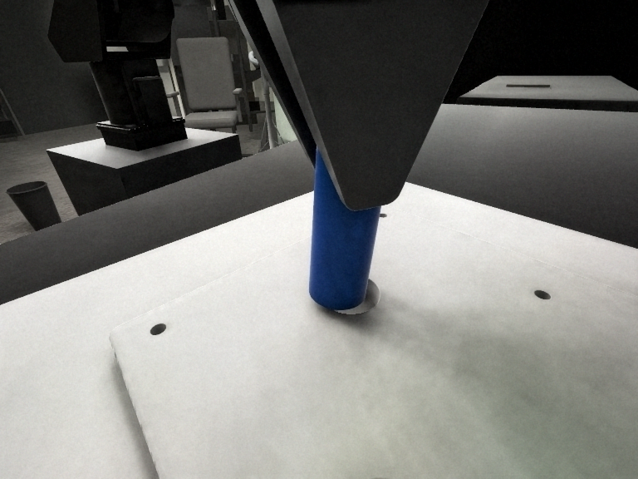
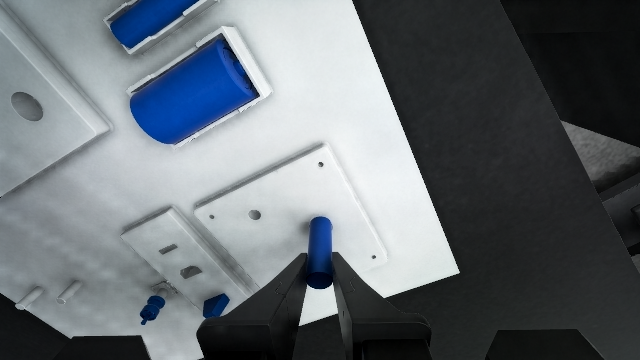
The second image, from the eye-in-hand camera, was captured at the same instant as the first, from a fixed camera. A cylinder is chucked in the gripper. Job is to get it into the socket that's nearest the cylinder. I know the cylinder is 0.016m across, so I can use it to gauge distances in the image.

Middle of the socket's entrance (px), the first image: (349, 291)
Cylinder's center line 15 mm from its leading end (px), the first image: (342, 246)
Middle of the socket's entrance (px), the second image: (320, 227)
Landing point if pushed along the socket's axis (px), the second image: (320, 223)
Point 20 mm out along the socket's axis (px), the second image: (320, 245)
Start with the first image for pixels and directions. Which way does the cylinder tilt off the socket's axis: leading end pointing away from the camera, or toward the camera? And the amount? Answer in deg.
1 deg toward
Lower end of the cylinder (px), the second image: (320, 224)
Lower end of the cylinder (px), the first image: (336, 291)
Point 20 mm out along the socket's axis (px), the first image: (350, 231)
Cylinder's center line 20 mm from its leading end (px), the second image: (320, 244)
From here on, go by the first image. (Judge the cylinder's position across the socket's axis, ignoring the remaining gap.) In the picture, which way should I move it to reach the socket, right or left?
right
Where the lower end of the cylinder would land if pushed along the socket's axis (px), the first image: (336, 294)
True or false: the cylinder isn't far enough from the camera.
True
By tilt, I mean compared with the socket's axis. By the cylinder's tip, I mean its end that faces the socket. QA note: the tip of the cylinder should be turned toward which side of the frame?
Right
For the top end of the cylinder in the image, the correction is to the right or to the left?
left
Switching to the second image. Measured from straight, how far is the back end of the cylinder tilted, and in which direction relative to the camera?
5°, away from the camera
